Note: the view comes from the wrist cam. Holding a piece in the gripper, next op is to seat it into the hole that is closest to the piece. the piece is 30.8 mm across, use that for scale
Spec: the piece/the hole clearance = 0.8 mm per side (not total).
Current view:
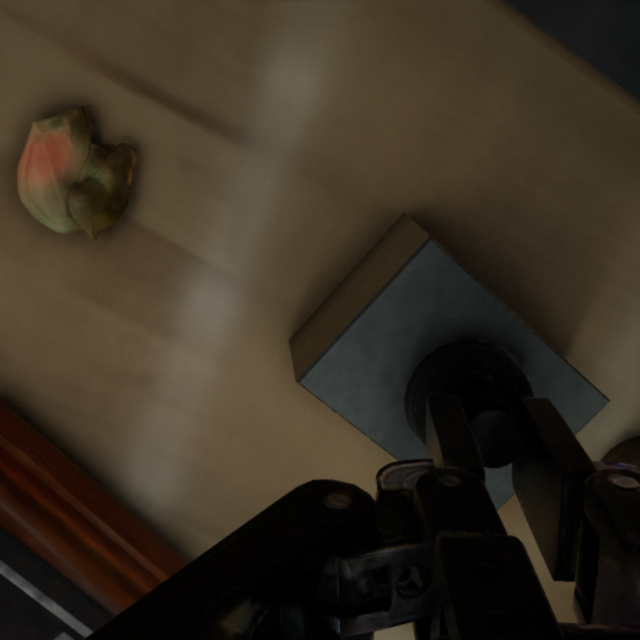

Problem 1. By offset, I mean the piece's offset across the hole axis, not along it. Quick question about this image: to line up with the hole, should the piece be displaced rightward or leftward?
It should be displaced rightward.
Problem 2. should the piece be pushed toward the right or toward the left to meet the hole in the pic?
toward the right
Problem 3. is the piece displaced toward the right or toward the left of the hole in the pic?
toward the left
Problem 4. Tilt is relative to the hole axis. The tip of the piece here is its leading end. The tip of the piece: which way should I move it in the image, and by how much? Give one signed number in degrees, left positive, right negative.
7°
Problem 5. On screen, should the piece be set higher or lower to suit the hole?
lower
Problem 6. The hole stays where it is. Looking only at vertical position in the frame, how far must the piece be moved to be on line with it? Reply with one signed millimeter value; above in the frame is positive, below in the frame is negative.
-1.3 mm
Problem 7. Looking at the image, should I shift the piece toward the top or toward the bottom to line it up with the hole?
Shift it toward the bottom of the image.
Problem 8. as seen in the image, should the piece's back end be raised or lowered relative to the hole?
it should be lowered.
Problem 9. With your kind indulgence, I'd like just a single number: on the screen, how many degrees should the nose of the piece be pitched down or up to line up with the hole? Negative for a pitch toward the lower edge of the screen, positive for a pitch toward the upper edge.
+12°
